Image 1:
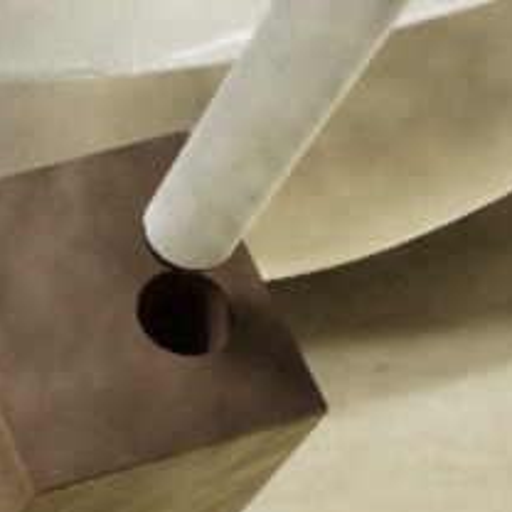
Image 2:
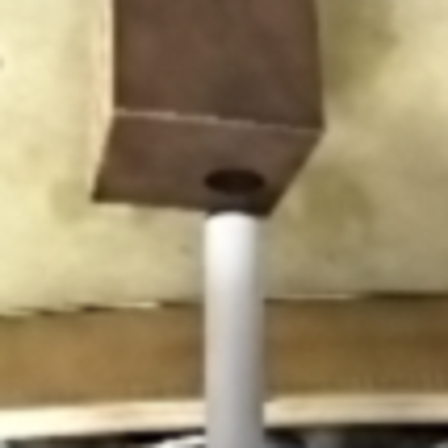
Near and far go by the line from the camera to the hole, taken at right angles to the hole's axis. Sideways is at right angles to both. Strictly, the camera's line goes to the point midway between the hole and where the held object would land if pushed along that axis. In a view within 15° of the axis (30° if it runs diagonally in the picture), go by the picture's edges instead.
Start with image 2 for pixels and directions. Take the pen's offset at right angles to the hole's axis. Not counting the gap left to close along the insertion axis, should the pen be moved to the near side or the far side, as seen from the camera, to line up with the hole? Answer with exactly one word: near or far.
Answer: far
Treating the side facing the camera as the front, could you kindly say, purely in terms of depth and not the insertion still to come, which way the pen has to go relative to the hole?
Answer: Toward the back
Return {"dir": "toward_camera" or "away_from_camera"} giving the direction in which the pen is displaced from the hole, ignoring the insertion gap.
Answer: {"dir": "toward_camera"}
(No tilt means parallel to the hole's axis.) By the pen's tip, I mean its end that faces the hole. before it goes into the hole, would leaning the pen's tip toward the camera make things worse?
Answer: yes
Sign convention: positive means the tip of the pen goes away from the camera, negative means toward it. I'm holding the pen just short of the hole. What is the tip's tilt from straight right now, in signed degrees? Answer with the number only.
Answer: -2
